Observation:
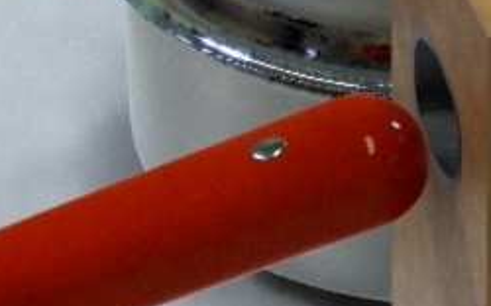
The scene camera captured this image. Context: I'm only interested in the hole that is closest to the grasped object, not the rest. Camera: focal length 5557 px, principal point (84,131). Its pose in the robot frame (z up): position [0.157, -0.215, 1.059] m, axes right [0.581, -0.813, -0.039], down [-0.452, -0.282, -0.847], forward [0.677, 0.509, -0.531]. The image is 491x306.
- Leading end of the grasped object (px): (425,136)
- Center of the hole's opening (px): (435,108)
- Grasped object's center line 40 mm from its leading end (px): (112,255)
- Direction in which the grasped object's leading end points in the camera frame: [0.93, -0.35, 0.03]
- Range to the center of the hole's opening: 66.4 cm
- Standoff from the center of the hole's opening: 0.0014 m
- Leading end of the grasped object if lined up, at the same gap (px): (424,110)
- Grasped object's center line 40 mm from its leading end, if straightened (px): (99,187)
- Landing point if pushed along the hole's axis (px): (436,134)

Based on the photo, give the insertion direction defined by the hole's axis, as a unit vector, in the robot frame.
[0.75, -0.67, 0.00]

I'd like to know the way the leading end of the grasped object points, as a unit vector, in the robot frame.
[0.72, -0.64, 0.25]

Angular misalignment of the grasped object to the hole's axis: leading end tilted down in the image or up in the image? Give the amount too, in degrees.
Up, 12°

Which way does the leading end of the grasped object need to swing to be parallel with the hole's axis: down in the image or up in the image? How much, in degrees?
Down, 12°

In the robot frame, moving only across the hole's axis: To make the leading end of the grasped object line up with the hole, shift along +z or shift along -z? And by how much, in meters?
+z, 0.0037 m

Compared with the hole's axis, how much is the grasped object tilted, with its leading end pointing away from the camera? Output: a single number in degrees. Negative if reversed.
-8

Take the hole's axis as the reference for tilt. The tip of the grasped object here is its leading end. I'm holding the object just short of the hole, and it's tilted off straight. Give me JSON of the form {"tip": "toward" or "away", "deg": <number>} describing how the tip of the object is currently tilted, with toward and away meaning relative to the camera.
{"tip": "toward", "deg": 8}

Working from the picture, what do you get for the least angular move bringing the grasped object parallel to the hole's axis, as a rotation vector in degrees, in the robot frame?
[10, 11, 0]
